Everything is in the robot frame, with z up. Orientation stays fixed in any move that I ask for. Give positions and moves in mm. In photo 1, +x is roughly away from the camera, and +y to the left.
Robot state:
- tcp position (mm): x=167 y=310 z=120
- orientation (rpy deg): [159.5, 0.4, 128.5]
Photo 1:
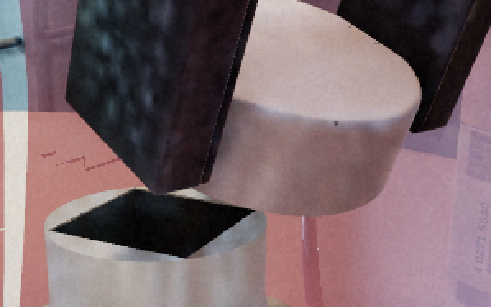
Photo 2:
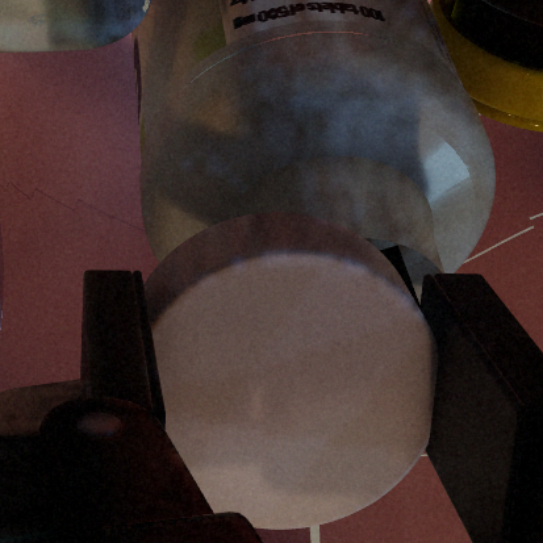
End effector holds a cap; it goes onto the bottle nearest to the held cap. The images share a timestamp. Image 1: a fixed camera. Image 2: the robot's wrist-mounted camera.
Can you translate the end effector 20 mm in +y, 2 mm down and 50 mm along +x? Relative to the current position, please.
x=50 y=20 z=-2

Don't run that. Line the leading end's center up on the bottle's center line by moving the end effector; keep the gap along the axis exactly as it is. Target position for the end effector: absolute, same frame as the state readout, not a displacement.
x=164 y=323 z=120

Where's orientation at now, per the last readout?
[159.5, 0.4, 128.5]
